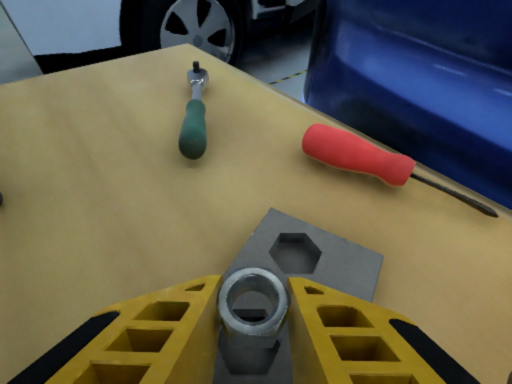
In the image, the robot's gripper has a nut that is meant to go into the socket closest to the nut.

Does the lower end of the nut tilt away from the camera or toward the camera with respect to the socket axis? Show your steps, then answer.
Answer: Lower end at [252, 313]
10 mm back along its center line: [252, 299]
If it were straight, that would be at [252, 301]
The difference has a component of 2.0 px away from the camera
At about 3.17 px/mm, that's 2.0 / 3.17 = 0.6 mm
Its top leans asin(0.6 / 10) = 3° that way, so its lower end points toward the camera
So: Toward
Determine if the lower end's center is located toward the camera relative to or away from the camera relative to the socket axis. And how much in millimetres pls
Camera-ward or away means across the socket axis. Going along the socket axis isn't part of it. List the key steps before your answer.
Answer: Lower end at [252, 313], socket at [248, 339]
Gap along the axis ≈ 22.6 mm
Pushed straight in, it lands at [253, 333]
Its miss has a component of 5.6 px away from the camera
Scale that way ≈ 2.73 px/mm
Offset = 5.6 / 2.73 = 2.1 mm
So: 2.1 mm away
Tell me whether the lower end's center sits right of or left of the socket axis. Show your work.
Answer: Lower end at [252, 313], socket at [248, 339]
Gap along the axis ≈ 22.6 mm
Pushed straight in, it lands at [253, 333]
Its miss has a component of 4.5 px right
Scale that way ≈ 2.48 px/mm
Offset = 4.5 / 2.48 = 1.8 mm
So: Right
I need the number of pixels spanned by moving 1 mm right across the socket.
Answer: 2.5
